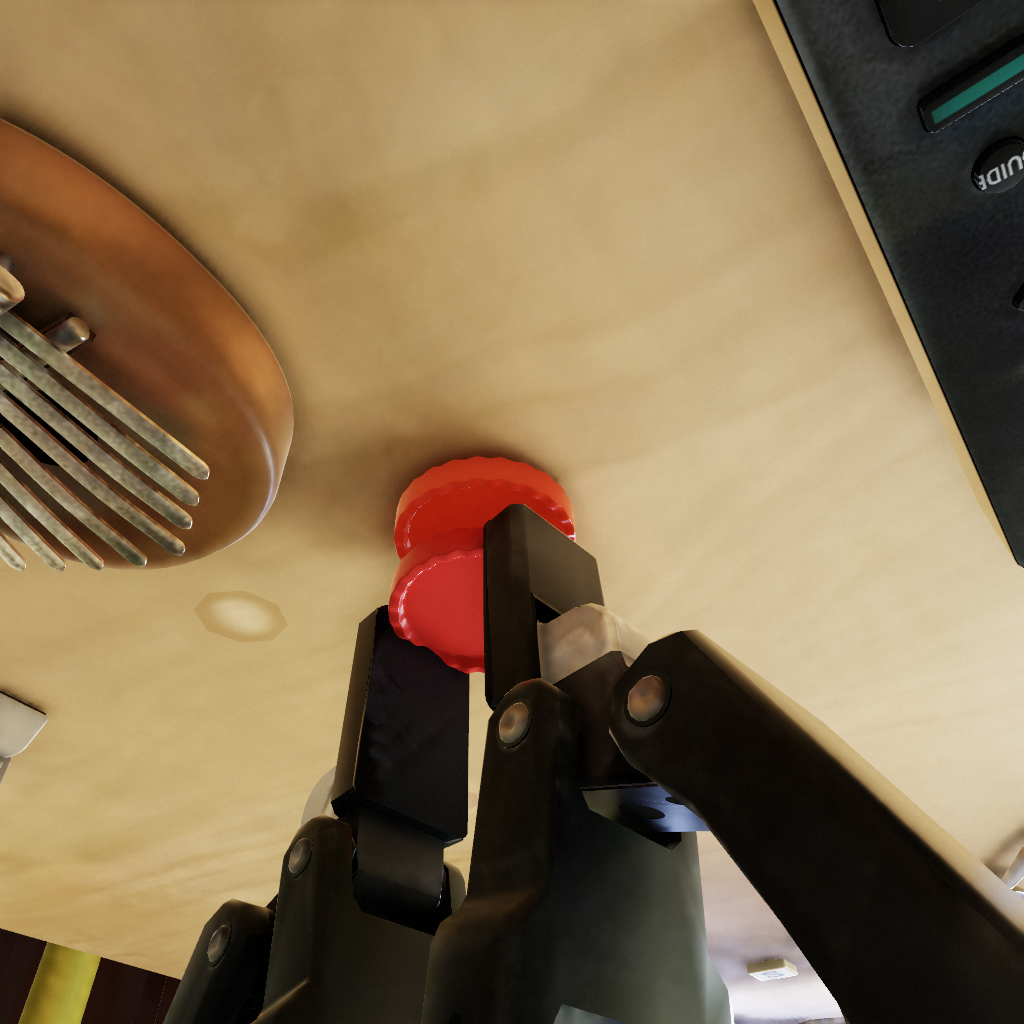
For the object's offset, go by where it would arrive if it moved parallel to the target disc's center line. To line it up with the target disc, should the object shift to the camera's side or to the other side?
the camera's side
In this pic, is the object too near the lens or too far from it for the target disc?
Too far
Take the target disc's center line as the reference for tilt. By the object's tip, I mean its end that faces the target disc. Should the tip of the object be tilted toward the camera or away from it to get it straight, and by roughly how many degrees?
Toward the camera, 6.1°
